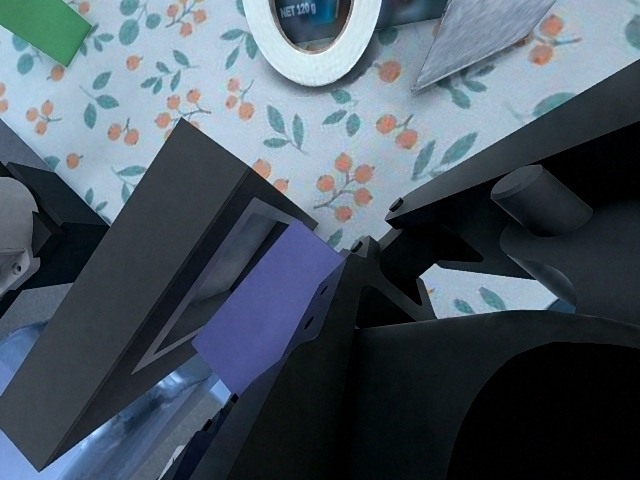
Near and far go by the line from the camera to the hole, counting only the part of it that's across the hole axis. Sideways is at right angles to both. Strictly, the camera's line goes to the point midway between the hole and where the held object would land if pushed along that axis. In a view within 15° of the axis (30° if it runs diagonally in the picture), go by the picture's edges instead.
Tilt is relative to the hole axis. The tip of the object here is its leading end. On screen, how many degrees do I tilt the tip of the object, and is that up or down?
5°, down

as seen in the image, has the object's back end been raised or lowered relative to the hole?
it's been lowered.

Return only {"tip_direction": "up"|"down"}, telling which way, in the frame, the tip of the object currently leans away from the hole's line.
{"tip_direction": "up"}

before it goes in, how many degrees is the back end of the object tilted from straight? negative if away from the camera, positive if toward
+5°

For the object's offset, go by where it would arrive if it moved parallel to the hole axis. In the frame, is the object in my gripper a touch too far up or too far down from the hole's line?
up

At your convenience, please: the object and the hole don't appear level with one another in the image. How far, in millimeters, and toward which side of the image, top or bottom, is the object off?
Toward the top, 8 mm

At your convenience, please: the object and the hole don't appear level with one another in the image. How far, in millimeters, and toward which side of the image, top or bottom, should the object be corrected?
Toward the bottom, 8 mm
